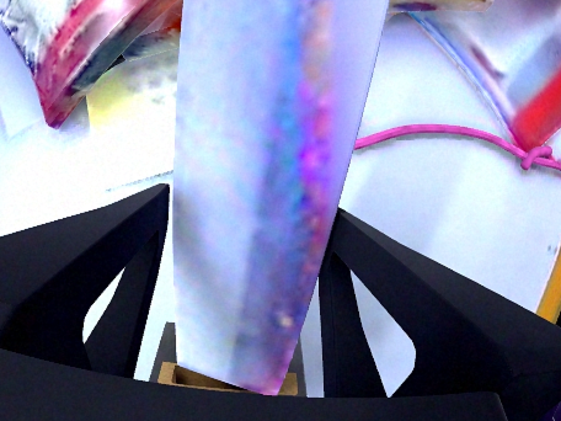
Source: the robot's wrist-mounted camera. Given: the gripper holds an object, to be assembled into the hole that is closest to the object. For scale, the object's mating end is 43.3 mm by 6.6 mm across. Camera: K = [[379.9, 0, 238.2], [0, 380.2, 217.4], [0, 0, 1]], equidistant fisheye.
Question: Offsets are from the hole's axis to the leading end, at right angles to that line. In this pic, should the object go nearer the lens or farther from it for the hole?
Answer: Farther

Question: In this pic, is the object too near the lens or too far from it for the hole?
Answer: Too near

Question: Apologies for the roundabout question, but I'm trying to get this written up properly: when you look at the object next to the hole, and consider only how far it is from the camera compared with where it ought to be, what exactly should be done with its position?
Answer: Move it farther from the camera

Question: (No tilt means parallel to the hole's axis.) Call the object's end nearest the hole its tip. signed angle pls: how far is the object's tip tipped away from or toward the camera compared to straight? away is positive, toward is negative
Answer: +5°

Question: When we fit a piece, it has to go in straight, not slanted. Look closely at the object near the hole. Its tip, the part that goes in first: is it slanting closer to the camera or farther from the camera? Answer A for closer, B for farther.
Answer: B

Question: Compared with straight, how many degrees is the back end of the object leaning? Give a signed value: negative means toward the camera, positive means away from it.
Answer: -5°

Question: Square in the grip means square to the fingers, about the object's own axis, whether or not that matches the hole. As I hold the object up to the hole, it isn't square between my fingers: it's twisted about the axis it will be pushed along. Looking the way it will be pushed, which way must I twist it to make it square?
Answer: Counterclockwise

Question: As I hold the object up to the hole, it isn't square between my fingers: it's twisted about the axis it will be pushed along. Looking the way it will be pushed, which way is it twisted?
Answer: Clockwise

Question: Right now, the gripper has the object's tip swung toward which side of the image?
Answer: Left

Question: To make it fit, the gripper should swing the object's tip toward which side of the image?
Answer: Right

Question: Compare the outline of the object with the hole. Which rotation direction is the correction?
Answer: Counterclockwise
